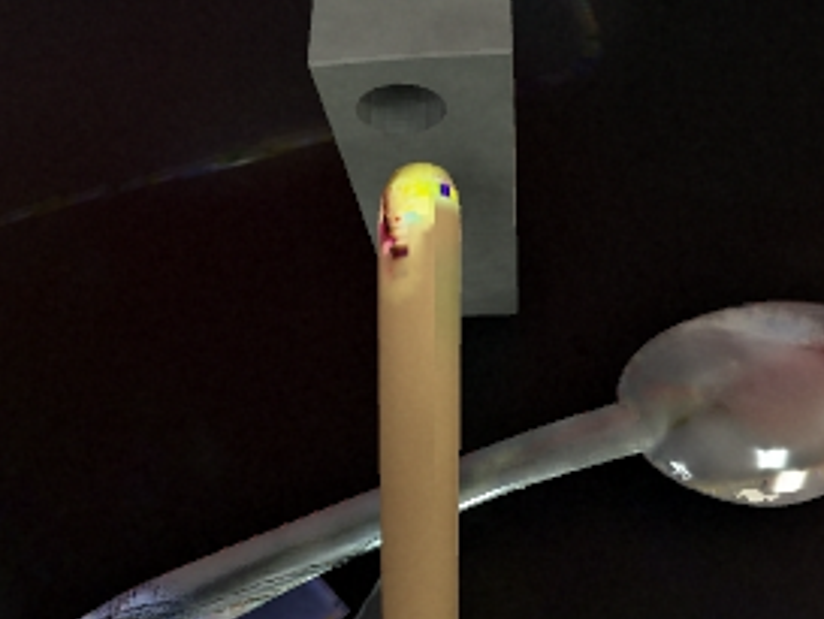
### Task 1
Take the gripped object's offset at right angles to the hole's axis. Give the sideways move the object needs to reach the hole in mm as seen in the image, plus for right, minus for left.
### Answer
-2 mm
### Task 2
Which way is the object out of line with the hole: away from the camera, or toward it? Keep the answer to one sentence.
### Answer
It is out of line away from the camera.
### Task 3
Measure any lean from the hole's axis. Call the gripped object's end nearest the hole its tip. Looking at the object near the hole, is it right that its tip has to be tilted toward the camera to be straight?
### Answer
No
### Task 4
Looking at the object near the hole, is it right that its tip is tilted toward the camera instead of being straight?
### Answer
Yes
